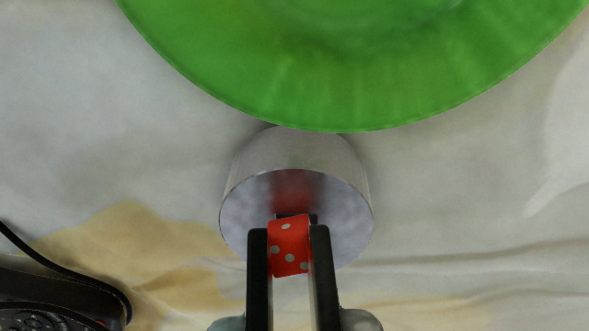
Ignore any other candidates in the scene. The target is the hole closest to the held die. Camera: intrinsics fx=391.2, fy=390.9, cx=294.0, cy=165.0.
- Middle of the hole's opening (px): [295, 229]
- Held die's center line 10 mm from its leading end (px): [290, 248]
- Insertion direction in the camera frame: [0.04, -0.60, 0.80]
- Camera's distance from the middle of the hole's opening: 14.9 cm
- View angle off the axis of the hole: 46 deg
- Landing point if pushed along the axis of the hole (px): [292, 229]
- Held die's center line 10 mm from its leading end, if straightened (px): [291, 255]
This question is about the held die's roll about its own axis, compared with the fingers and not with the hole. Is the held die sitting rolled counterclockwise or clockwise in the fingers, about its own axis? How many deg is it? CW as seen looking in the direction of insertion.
13 deg counterclockwise
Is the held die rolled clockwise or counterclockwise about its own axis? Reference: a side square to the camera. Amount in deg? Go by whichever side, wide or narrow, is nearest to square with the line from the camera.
20 deg counterclockwise
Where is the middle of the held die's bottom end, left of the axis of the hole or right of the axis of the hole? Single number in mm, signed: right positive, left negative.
-1.0
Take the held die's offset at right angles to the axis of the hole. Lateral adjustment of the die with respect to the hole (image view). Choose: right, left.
Right
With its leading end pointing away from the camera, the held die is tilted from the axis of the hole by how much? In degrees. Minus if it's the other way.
16
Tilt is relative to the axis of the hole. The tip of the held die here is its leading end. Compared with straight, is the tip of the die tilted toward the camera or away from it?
The tip is tilted 16° away from the camera.
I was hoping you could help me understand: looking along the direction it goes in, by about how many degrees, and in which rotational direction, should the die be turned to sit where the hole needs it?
14° clockwise
